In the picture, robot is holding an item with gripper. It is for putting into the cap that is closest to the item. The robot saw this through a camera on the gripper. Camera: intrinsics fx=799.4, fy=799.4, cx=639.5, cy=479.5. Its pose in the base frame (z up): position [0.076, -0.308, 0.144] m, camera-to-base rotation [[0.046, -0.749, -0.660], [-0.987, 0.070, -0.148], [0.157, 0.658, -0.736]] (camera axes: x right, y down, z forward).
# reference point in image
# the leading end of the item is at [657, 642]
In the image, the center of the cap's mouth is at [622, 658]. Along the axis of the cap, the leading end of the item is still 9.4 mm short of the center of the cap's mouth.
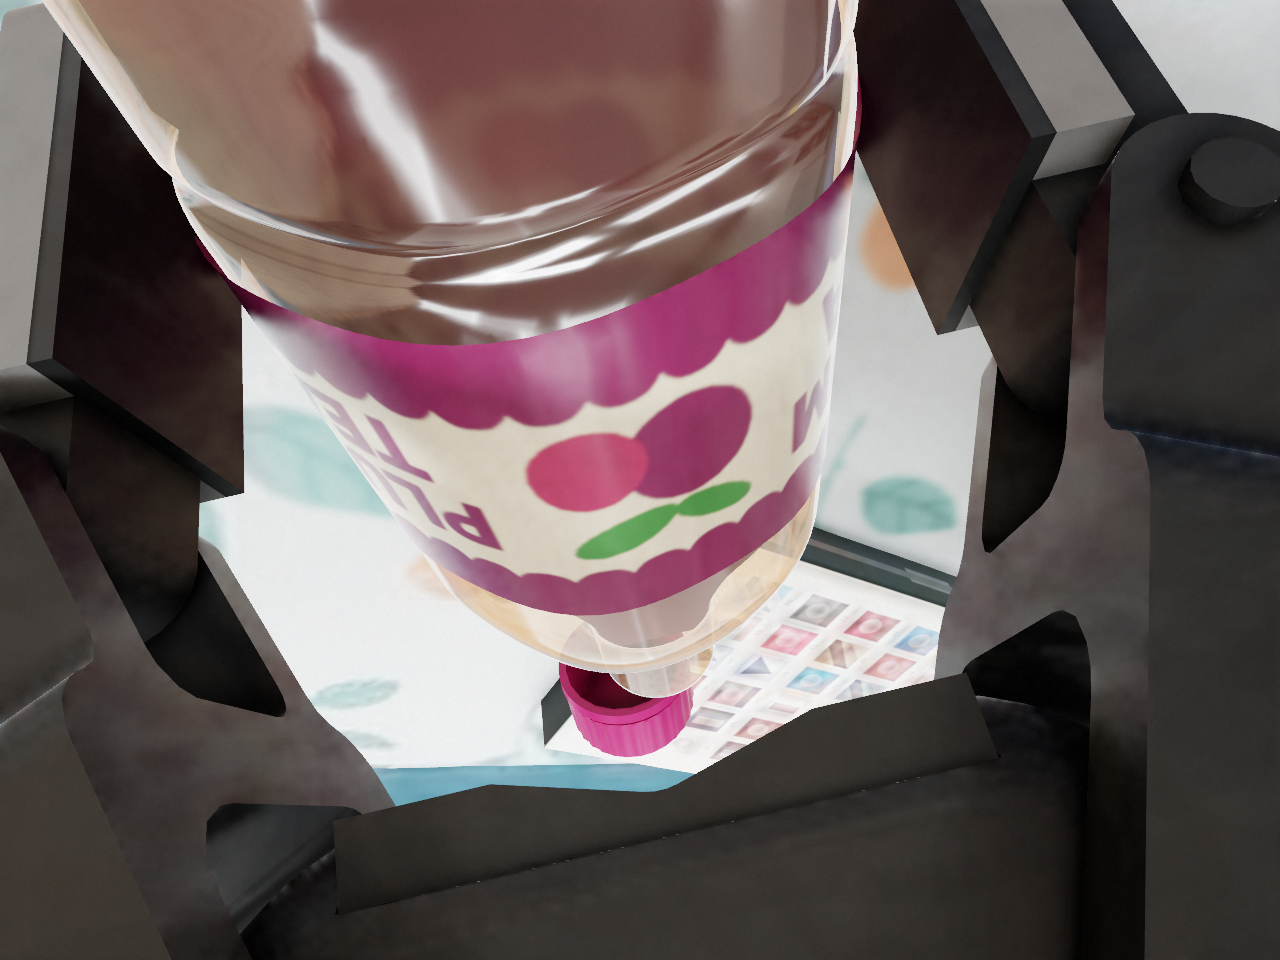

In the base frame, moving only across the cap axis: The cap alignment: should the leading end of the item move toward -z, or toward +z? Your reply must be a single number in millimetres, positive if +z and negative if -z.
-4.8

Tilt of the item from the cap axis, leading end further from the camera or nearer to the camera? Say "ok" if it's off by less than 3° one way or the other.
further

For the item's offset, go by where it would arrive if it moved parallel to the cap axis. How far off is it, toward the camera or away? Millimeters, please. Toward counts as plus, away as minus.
+5.3 mm

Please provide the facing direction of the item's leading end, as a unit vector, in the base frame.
[-0.96, -0.20, -0.19]

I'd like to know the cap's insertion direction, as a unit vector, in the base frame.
[-0.98, -0.19, 0.01]

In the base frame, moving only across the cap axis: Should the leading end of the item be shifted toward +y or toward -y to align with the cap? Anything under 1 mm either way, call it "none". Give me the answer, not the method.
+y

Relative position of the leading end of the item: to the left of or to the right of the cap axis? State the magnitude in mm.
8.7 mm right

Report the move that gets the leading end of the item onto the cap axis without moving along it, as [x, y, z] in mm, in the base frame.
[-1.8, 8.7, -4.8]
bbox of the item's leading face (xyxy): [602, 591, 714, 698]
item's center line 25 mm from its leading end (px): [644, 590]
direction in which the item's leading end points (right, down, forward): [0.12, 0.58, 0.81]
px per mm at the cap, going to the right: 4.3
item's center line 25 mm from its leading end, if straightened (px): [641, 568]
